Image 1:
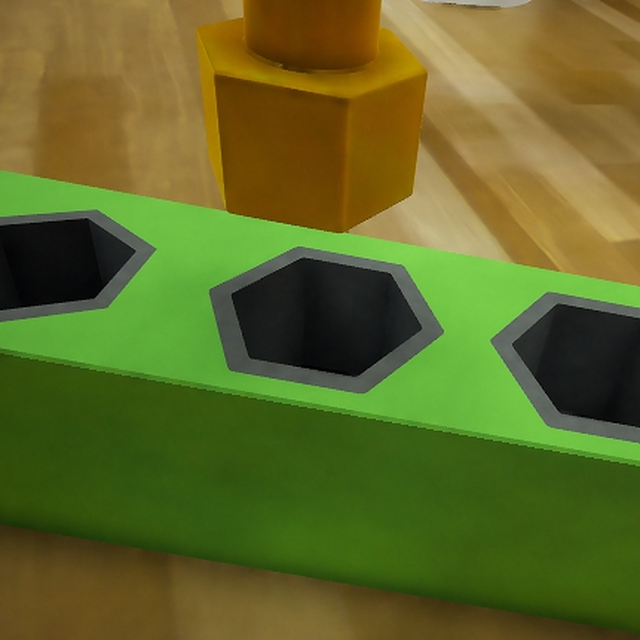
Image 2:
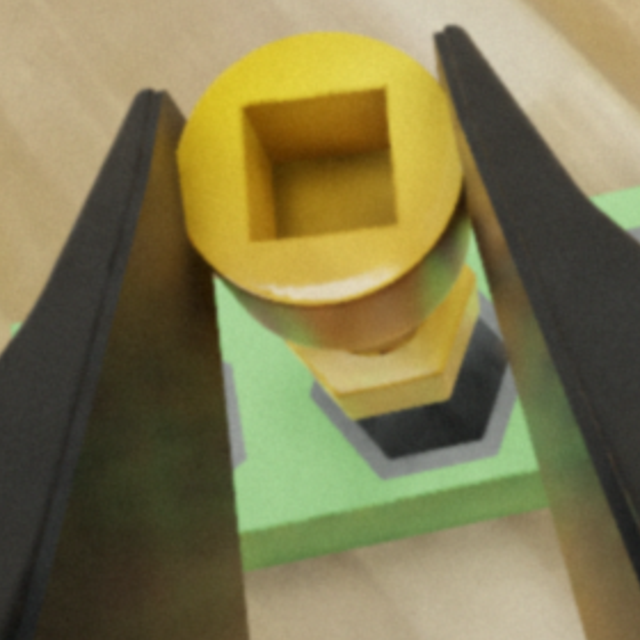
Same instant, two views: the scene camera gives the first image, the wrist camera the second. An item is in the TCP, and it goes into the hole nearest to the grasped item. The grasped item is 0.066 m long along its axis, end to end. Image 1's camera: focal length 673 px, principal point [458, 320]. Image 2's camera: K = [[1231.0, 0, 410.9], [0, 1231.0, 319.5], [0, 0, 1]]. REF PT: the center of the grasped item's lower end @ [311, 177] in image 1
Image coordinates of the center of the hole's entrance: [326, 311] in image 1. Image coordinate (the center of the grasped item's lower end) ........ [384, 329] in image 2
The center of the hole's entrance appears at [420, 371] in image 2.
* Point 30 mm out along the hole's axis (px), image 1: [333, 134]
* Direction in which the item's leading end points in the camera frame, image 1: [-0.15, 0.74, 0.65]
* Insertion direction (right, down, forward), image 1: [-0.15, 0.77, 0.62]
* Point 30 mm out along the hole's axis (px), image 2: [402, 318]
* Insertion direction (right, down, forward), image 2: [0.09, 0.29, 0.95]
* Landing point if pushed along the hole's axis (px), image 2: [399, 368]
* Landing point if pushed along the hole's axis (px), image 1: [309, 302]

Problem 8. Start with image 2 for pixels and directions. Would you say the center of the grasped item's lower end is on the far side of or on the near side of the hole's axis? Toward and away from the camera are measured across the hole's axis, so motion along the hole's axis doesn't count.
Far side

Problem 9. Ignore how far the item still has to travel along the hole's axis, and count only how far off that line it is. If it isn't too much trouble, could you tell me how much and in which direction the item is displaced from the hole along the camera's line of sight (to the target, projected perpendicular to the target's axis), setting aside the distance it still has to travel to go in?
1.8 mm away from the camera

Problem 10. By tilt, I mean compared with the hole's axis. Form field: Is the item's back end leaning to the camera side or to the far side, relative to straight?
The back end leans 2° to the camera side.

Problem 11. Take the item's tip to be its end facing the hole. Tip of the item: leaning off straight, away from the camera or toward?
Away

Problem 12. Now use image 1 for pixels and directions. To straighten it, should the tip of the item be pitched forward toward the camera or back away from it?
The tip should be pitched forward toward the camera.

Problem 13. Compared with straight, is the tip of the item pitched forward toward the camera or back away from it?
The tip is pitched back away from the camera.
